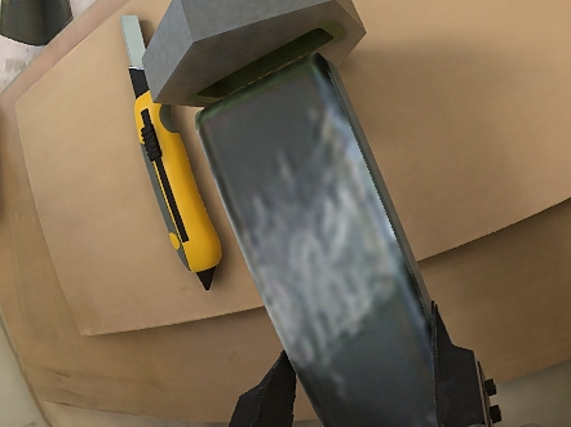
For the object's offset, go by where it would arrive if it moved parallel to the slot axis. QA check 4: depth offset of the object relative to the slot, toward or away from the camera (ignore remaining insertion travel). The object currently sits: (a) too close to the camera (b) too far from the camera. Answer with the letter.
a

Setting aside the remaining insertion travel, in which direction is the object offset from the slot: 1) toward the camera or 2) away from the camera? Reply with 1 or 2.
1

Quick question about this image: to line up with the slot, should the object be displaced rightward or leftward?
It should be displaced rightward.
